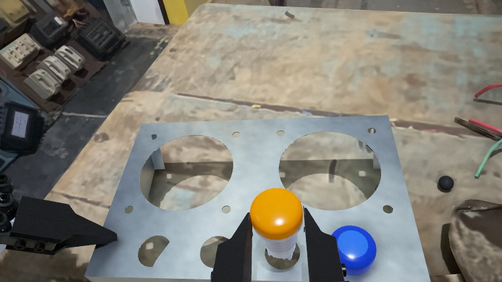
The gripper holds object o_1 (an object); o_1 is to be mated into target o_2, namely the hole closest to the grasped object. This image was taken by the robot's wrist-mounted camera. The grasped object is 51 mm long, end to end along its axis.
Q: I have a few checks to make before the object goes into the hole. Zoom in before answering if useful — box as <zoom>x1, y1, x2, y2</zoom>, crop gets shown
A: <zoom>230, 172, 340, 282</zoom>
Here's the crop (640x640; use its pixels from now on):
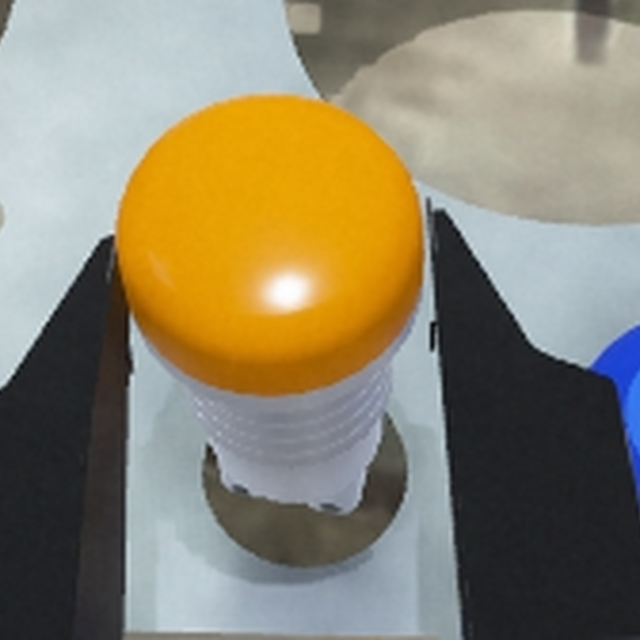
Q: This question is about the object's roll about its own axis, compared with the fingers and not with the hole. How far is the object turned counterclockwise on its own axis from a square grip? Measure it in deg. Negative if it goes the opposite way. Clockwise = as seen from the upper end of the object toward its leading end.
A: -15
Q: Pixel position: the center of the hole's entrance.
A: [304, 468]
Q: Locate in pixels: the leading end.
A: [300, 458]
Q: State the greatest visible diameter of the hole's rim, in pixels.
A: 206
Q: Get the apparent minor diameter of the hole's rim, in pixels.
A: 192
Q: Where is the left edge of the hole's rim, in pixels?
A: [201, 478]
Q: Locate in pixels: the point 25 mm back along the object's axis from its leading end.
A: [284, 342]
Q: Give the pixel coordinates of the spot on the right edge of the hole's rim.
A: [407, 457]
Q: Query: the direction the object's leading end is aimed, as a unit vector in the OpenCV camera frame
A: [0.12, 0.66, 0.74]
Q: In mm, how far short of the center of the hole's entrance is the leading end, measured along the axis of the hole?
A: 2.6 mm
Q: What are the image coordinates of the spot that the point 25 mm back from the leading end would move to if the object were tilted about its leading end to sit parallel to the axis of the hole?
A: [285, 340]
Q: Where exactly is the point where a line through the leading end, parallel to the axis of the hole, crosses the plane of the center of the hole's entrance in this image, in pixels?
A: [301, 470]
